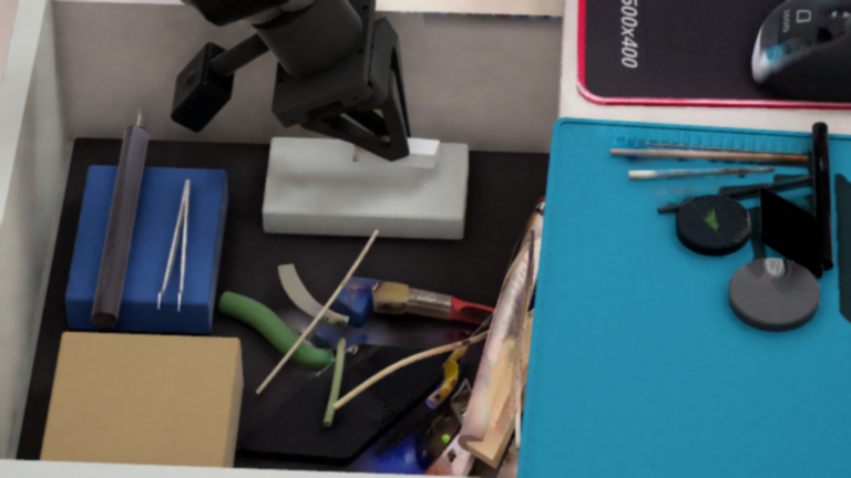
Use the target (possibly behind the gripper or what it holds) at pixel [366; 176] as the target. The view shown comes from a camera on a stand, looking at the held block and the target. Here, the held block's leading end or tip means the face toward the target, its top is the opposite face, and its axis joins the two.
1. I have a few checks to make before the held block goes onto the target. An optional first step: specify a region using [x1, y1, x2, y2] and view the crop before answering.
[130, 0, 570, 440]
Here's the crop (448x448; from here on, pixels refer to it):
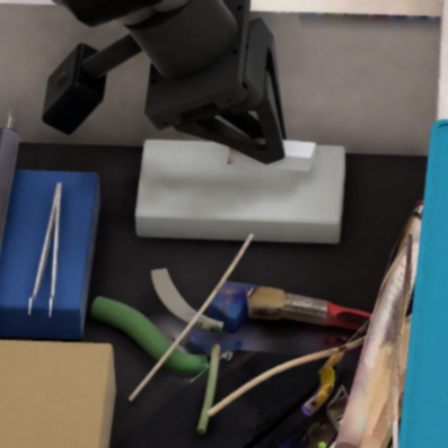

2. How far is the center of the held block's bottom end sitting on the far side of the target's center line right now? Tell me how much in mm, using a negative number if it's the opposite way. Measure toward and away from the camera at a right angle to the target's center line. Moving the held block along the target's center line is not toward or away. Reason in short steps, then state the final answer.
Leading end at (270, 160), target at (240, 179)
Gap along the axis ≈ 19.0 mm
Pushed straight on, it lands at (271, 182)
Its miss has a component of 3.8 px towards the camera
Scale that way ≈ 1.11 px/mm
Offset = 3.8 / 1.11 = 3.4 mm
Answer: -3.4

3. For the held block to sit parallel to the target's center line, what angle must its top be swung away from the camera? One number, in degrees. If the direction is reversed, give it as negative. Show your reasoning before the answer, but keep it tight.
If it were straight, the held block would be seen about 45° from end-on
It's seen about 45° from end-on
Its top leans 45 - 45 = 0°
Answer: 0

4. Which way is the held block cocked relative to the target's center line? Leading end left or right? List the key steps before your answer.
Leading end at (270, 160)
10 mm back along its center line: (271, 149)
If it were straight, that would be at (270, 149)
The difference has a component of 1.2 px right
At about 1.59 px/mm, that's 1.2 / 1.59 = 0.8 mm
Its top leans asin(0.8 / 10) = 5° that way, so its leading end points left
Answer: left
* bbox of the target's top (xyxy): [135, 138, 344, 221]
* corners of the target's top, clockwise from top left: (144, 138), (344, 144), (339, 221), (135, 214)
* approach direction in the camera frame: [0.01, 0.70, 0.72]
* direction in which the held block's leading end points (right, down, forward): [-0.07, 0.68, 0.73]
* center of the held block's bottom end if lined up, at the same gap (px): (240, 158)
